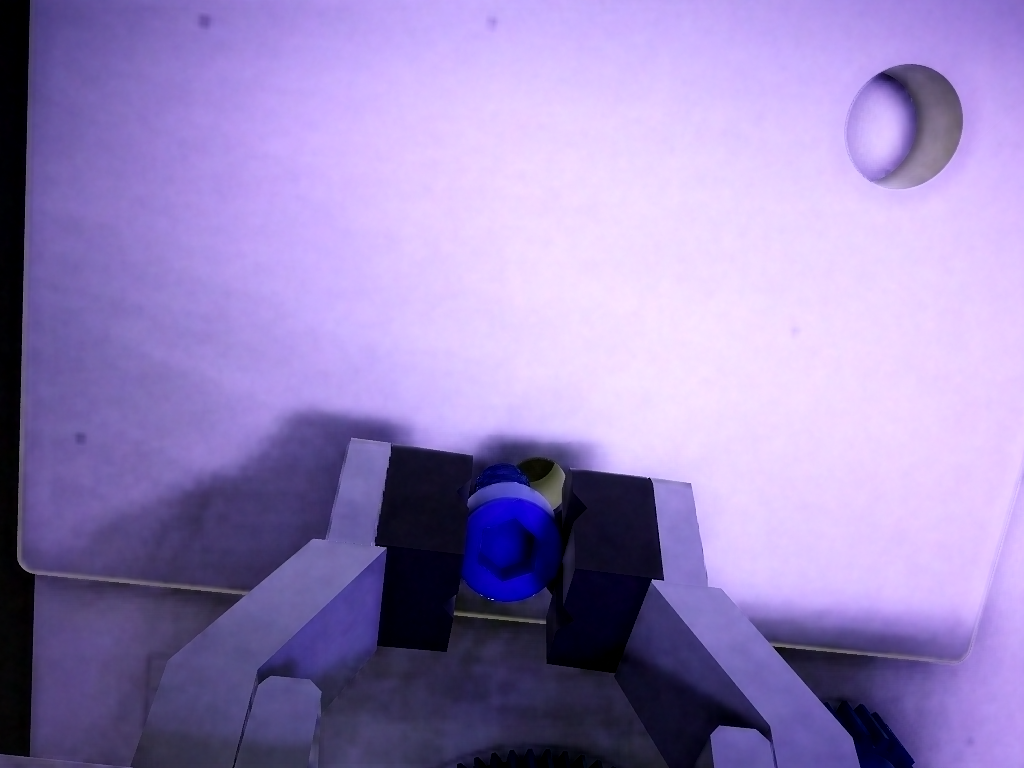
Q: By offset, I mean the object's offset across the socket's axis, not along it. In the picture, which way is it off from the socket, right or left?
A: left
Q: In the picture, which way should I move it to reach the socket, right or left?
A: right
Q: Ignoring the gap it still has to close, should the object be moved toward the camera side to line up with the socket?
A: No
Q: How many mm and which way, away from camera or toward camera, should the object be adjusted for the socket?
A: 2 mm away from the camera.
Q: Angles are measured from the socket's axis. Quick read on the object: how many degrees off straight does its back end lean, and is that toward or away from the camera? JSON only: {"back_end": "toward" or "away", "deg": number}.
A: {"back_end": "toward", "deg": 7}
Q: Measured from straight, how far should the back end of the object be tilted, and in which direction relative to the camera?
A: 7°, away from the camera
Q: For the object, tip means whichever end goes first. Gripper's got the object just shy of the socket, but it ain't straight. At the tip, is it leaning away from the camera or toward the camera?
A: Away
